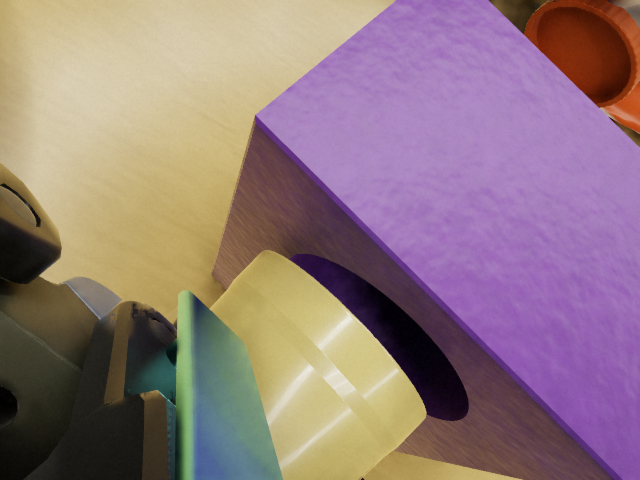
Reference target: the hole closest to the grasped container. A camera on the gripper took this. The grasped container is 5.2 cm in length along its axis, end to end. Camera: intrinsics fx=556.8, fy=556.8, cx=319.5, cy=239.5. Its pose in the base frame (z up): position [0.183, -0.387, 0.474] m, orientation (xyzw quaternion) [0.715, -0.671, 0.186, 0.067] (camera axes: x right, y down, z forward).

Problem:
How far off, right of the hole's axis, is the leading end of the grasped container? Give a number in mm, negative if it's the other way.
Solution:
-5.3

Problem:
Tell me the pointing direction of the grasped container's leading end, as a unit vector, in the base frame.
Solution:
[0.72, -0.69, 0.12]

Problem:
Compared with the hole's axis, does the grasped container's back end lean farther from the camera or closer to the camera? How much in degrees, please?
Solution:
Farther, 6°

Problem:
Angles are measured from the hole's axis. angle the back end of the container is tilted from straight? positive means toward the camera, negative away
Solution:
-6°

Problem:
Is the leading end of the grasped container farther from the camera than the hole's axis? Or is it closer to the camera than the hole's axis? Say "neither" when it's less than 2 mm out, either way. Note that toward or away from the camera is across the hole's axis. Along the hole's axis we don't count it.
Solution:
Closer

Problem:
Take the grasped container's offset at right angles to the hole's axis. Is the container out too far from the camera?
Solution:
No

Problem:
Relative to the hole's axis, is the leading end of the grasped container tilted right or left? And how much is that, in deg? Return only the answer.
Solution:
Right, 3°

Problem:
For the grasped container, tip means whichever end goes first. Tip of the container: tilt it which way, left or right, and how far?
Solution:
3° to the left

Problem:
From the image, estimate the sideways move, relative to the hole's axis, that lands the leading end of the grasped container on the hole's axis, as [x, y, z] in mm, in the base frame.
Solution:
[-4.8, -5.1, -4.3]
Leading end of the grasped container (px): [339, 334]
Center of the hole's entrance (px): [369, 339]
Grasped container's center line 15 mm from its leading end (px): [285, 388]
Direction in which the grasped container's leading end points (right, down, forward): [0.71, -0.66, 0.25]
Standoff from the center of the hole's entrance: 5.3 mm
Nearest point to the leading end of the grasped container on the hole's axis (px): [353, 358]
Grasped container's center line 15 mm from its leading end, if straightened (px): [288, 391]
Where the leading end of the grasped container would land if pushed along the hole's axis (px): [356, 315]
